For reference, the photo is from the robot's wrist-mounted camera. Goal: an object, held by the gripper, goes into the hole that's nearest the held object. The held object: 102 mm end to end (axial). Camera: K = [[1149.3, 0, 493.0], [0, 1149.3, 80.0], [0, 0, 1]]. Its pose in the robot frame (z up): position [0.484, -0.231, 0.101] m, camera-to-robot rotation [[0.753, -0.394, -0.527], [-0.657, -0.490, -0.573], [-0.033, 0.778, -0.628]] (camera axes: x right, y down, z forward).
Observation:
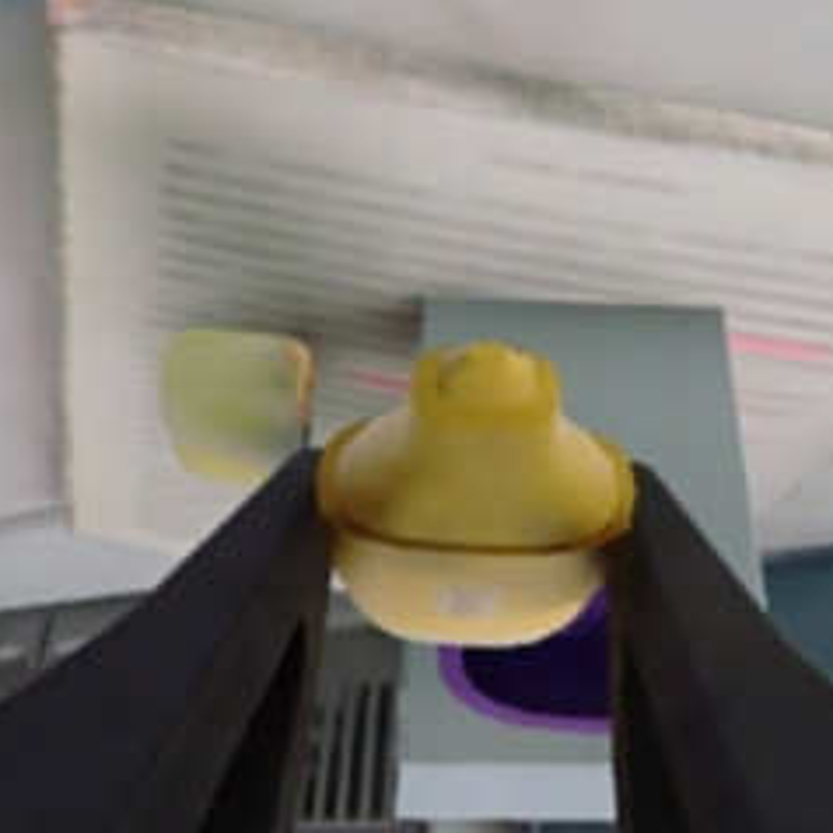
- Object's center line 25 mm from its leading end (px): [467, 567]
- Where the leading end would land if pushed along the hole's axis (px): [460, 615]
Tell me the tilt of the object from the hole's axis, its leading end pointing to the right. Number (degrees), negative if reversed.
3
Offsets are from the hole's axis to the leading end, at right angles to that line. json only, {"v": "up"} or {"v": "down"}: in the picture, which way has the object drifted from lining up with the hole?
{"v": "up"}
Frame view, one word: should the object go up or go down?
down
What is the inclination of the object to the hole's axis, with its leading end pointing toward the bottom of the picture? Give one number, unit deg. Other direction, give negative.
-8
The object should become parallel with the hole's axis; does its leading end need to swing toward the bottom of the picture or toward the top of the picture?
Down
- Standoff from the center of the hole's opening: 0.9 cm
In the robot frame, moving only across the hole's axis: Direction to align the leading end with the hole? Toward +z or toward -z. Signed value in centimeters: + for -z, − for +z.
-0.3
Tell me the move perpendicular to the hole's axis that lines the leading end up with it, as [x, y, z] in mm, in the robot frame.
[11.5, -11.8, 3.0]
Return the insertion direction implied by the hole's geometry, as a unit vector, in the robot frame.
[-0.72, -0.70, 0.00]
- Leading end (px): [464, 596]
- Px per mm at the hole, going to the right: 7.3
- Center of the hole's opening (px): [580, 646]
